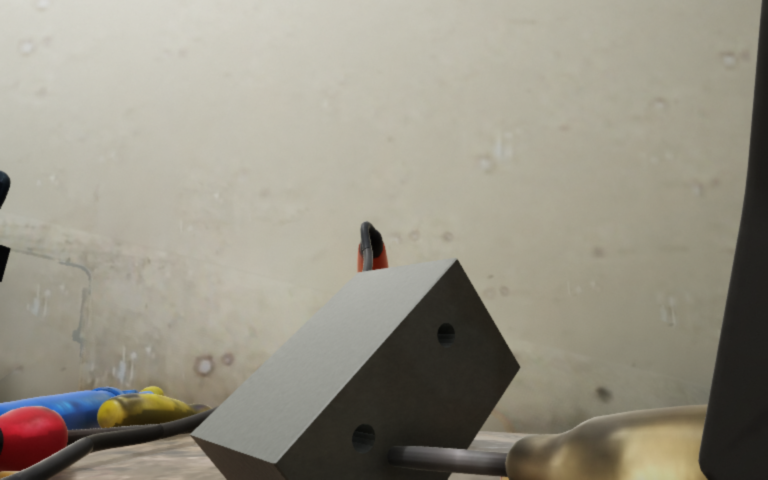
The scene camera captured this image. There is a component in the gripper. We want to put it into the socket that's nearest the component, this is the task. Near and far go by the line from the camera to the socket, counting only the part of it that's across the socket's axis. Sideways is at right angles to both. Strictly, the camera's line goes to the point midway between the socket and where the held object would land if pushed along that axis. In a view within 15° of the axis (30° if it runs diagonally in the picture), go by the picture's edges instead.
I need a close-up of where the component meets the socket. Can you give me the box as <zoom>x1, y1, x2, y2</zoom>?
<zoom>340, 310, 510, 480</zoom>
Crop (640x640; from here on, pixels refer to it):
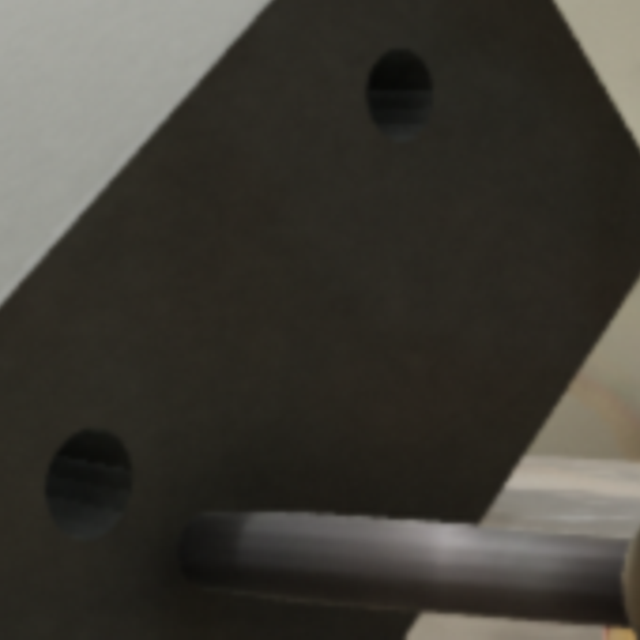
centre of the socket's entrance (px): (89, 482)
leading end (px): (197, 549)
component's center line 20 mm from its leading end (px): (423, 566)
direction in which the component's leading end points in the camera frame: [-0.60, 0.24, 0.76]
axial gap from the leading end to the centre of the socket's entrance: 0.8 mm
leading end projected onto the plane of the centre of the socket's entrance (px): (189, 547)
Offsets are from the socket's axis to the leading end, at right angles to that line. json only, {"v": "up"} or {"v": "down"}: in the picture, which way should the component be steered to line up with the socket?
{"v": "up"}
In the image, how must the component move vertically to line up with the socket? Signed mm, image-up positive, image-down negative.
+2.3 mm
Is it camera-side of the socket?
No.
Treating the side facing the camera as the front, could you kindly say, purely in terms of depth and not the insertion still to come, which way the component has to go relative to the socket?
Toward the front
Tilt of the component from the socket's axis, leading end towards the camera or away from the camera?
away
